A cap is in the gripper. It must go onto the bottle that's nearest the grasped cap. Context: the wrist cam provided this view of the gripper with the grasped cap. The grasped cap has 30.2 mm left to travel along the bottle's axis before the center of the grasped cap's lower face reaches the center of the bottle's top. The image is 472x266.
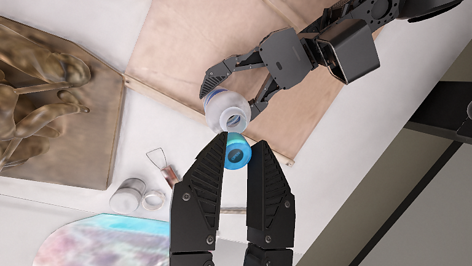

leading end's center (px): (231, 146)
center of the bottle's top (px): (236, 124)
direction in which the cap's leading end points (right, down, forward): [-0.25, -0.38, 0.89]
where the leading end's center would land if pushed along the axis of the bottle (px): (226, 136)
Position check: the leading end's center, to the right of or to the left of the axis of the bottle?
left
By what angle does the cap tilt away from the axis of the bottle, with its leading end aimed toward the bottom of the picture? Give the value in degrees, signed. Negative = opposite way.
-3.5
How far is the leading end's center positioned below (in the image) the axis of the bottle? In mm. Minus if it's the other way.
13.1
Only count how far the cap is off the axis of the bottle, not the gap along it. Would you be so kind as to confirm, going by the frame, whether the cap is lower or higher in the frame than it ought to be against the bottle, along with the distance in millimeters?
Lower, 13.1 mm
